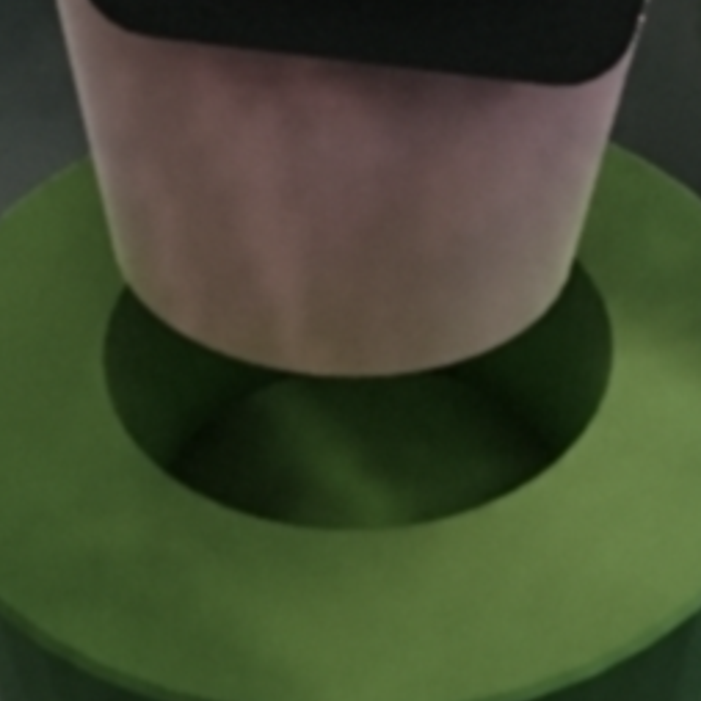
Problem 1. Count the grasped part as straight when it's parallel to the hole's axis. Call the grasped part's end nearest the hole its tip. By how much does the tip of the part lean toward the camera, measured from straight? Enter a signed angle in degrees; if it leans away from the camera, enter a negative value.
3°
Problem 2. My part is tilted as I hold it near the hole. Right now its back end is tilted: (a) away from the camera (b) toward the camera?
a
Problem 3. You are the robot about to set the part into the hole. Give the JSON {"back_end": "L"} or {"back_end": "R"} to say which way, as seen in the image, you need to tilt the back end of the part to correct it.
{"back_end": "L"}
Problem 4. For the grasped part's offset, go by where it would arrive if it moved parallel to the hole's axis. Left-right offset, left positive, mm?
1 mm
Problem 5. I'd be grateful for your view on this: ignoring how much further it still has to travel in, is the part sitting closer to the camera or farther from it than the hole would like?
farther
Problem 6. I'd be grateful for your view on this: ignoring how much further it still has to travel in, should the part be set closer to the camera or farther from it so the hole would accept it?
closer
